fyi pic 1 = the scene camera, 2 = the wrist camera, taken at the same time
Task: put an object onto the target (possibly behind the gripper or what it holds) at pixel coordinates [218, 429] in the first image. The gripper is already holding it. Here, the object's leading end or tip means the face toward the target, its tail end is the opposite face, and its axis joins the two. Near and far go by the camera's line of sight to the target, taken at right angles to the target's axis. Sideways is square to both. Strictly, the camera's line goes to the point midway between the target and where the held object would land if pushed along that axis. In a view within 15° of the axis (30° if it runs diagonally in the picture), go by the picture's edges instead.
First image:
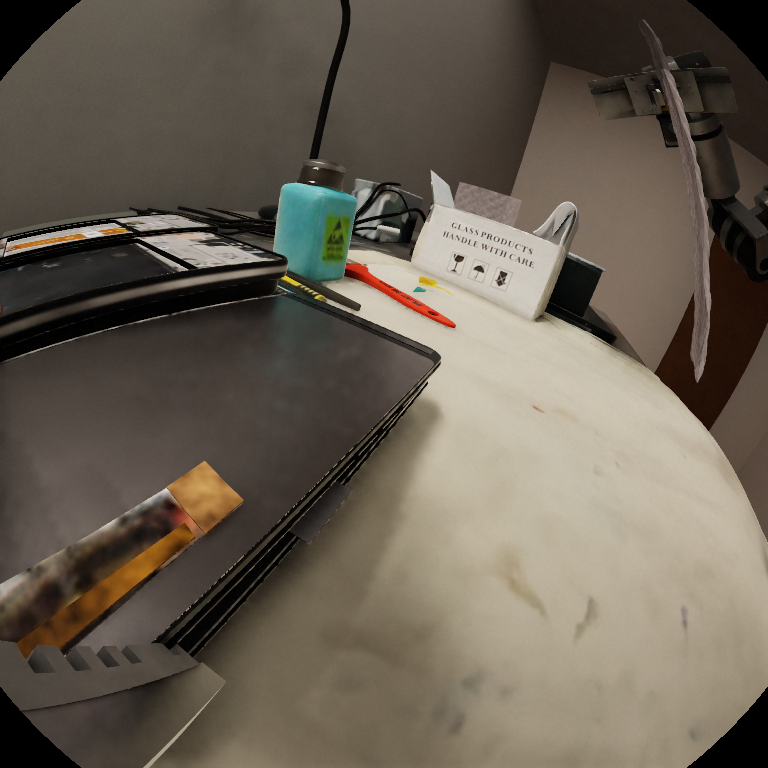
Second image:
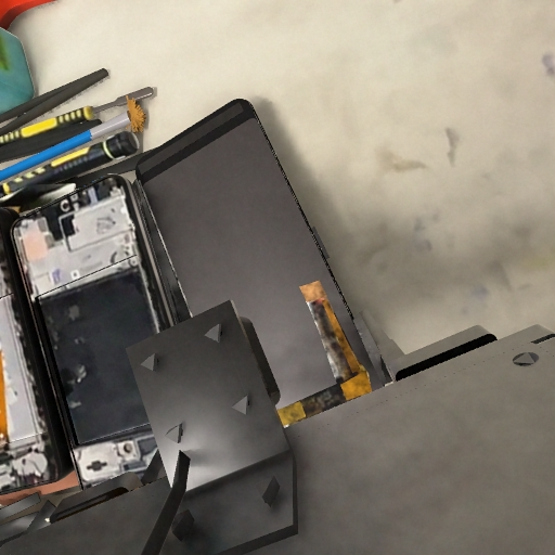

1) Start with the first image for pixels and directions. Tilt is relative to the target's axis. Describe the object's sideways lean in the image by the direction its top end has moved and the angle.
Right, 4°

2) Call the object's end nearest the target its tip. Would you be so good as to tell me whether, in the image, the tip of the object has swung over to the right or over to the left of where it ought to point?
It has swung 4° over to the left.

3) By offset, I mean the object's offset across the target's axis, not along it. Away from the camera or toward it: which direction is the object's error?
Away from the camera.

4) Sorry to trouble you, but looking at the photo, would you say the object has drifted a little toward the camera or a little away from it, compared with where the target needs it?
away

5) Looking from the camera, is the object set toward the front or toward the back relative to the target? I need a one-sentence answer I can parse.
It is set toward the back.

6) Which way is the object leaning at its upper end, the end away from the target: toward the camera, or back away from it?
Back away from it

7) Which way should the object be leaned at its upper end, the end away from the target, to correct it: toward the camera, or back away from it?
Toward the camera

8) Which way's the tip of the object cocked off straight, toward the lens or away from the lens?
Toward
